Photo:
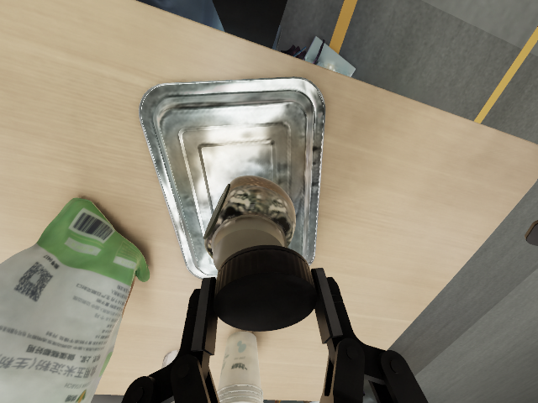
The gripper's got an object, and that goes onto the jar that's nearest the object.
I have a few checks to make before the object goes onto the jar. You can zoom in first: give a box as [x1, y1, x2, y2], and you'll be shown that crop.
[180, 170, 380, 370]
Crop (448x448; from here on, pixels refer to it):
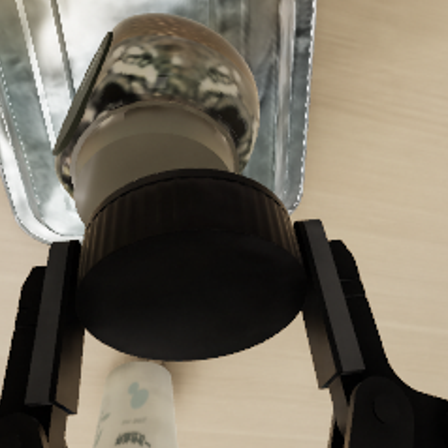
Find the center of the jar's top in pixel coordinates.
(155, 198)
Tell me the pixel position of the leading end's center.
(189, 242)
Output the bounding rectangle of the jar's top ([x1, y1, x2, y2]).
[73, 132, 235, 255]
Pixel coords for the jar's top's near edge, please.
(153, 131)
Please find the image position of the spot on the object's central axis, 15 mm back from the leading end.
(191, 288)
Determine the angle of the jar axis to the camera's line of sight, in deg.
42.4°
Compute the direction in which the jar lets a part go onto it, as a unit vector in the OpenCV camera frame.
[-0.07, -0.44, 0.89]
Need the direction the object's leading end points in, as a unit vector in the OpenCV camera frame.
[-0.07, -0.53, 0.84]
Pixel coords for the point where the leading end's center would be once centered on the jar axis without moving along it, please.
(153, 243)
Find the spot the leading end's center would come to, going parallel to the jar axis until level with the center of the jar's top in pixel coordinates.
(186, 198)
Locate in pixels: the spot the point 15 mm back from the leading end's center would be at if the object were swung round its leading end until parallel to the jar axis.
(191, 285)
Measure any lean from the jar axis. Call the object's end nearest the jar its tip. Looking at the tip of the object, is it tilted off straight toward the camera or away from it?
Toward
